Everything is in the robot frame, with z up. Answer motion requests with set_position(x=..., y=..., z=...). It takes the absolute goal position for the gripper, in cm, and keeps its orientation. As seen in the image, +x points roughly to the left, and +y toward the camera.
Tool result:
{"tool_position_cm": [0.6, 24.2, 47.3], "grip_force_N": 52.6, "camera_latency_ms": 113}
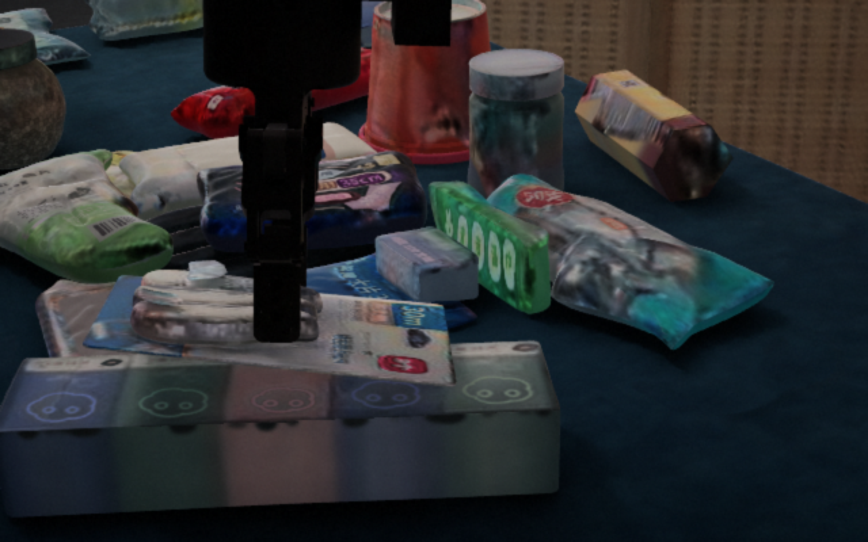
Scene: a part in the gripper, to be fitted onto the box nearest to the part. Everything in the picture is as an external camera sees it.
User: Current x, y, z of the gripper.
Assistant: [0.6, 24.2, 47.3]
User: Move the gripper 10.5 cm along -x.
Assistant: set_position(x=-9.9, y=24.2, z=47.3)
